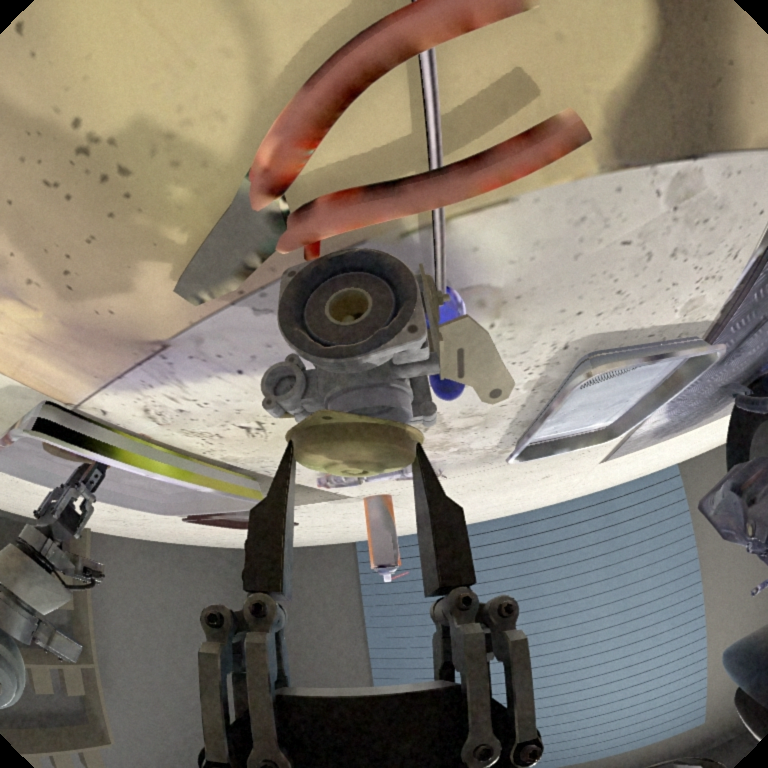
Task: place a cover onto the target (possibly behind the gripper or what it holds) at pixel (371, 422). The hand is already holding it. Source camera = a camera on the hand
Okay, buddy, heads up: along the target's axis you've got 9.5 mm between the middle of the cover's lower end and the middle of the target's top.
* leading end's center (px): (354, 441)
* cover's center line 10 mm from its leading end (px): (354, 466)
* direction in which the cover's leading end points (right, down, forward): [-0.02, -0.90, 0.44]
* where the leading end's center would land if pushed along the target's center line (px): (352, 417)

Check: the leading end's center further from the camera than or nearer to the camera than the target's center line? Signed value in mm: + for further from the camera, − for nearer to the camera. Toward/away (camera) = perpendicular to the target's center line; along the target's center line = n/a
-6.5

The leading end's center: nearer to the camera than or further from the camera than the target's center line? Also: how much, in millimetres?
6.5 mm nearer

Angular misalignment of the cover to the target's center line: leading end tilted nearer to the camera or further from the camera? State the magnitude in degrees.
1° nearer

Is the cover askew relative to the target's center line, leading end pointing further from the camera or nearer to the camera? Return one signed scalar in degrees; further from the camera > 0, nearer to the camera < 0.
-1

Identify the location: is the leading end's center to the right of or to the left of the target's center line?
left

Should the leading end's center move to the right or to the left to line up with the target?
right

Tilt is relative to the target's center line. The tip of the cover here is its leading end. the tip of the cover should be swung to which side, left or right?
left

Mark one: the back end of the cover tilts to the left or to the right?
left
